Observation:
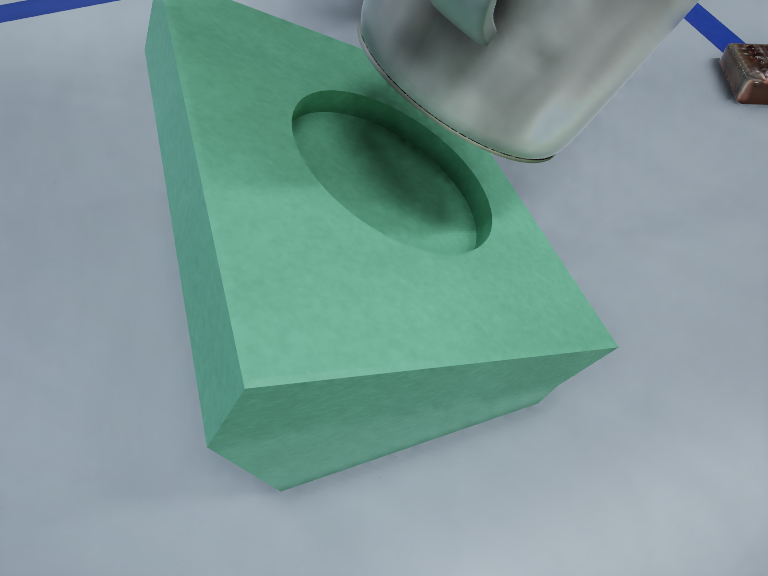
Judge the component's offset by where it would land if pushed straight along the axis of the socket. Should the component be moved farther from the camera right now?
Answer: No
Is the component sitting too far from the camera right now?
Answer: Yes
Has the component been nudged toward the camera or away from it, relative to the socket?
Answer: Away from it
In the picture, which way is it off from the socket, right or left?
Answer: right
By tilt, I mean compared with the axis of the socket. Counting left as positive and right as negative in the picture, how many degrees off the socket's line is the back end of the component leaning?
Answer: 2.2°
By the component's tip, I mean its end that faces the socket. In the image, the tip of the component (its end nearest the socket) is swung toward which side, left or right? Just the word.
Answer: right
